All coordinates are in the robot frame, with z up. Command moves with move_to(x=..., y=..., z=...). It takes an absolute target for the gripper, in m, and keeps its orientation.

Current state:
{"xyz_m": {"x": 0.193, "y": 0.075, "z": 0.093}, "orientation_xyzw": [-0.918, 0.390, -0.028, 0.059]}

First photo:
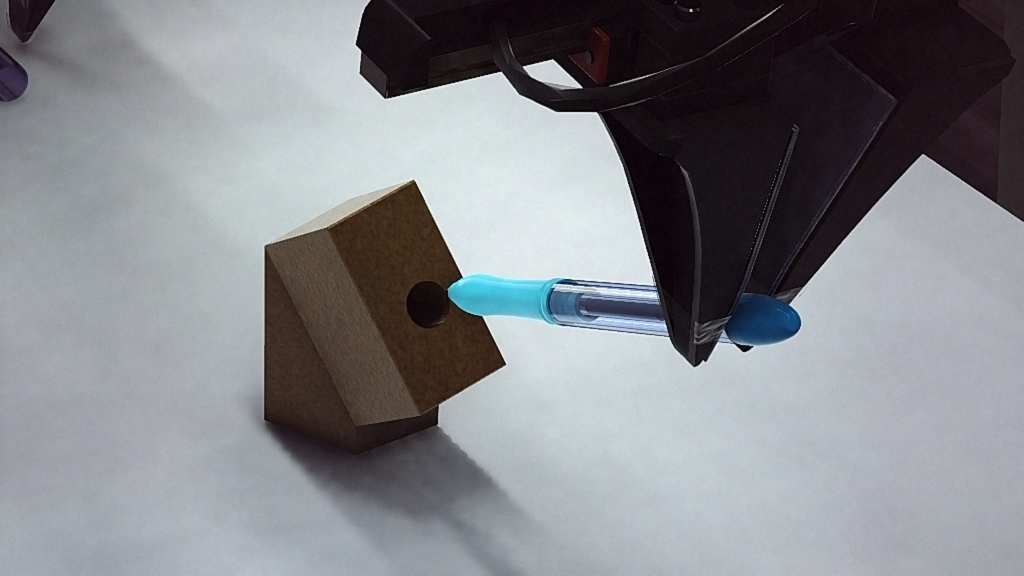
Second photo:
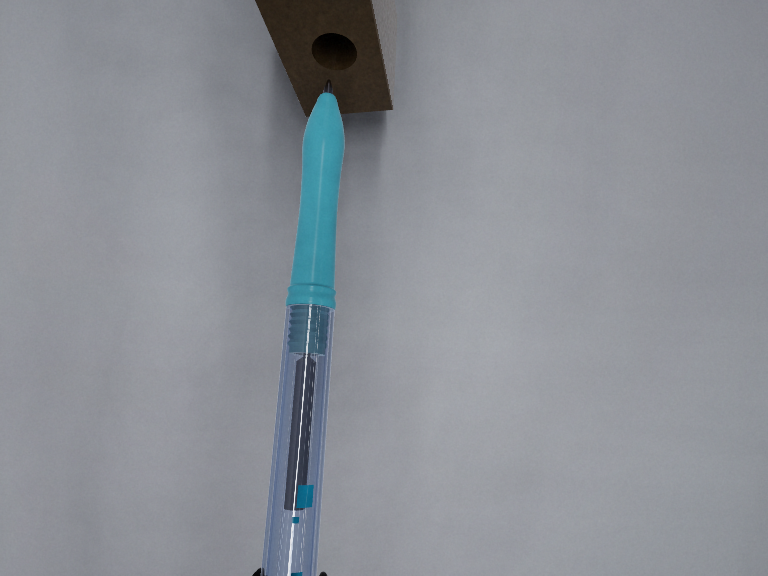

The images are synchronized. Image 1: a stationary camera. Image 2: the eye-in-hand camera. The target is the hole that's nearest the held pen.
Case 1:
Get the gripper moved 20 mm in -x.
move_to(x=0.173, y=0.075, z=0.093)
